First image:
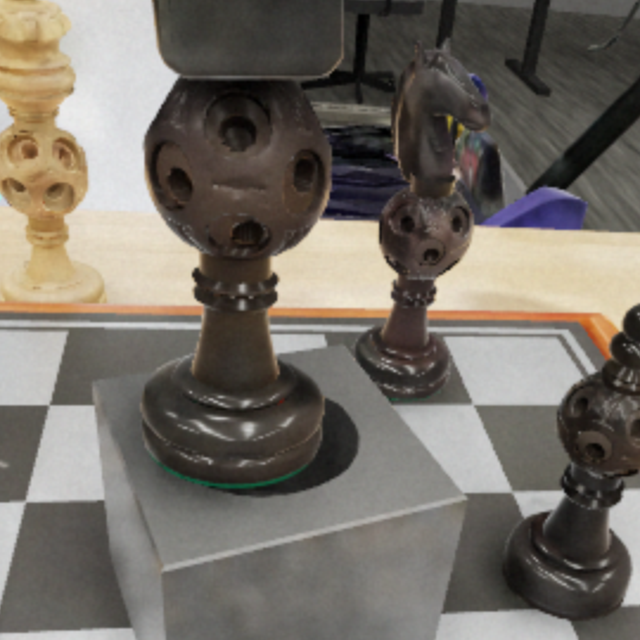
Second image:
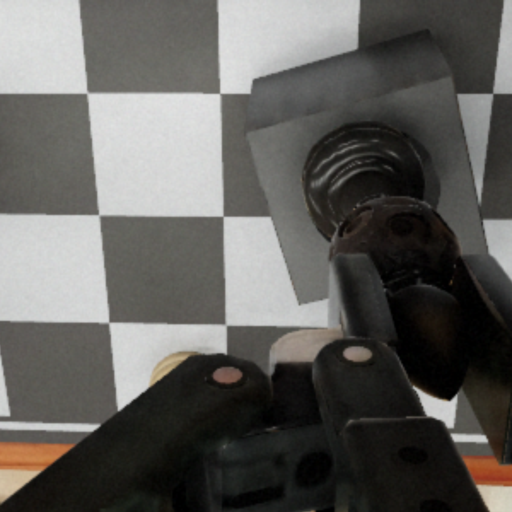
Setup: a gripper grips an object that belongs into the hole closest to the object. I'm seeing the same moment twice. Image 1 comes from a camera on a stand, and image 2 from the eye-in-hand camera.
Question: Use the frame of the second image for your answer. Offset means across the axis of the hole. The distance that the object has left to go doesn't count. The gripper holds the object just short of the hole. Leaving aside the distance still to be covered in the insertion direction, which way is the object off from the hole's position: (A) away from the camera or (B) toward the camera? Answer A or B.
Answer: B
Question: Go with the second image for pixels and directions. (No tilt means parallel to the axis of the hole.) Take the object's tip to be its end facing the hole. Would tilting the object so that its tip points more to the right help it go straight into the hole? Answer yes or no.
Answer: yes
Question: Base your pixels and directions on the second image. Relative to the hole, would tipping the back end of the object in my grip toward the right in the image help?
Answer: No
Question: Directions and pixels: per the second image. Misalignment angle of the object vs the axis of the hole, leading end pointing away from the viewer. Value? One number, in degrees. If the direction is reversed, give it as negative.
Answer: -3
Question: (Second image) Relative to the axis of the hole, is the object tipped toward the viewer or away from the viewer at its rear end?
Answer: away
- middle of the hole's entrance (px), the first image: (261, 433)
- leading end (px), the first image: (232, 442)
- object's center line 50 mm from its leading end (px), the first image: (244, 133)
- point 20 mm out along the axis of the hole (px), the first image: (265, 332)
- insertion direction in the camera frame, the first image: [-0.10, 0.79, 0.60]
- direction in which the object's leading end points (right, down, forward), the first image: [-0.11, 0.85, 0.52]
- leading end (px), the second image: (358, 175)
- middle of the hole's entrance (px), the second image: (372, 193)
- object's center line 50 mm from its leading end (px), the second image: (395, 274)
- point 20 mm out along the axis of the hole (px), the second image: (378, 226)
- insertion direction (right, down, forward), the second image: [0.07, -0.47, 0.88]
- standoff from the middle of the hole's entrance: 1 mm
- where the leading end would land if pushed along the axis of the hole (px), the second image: (357, 173)
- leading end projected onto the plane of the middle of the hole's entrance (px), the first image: (232, 446)
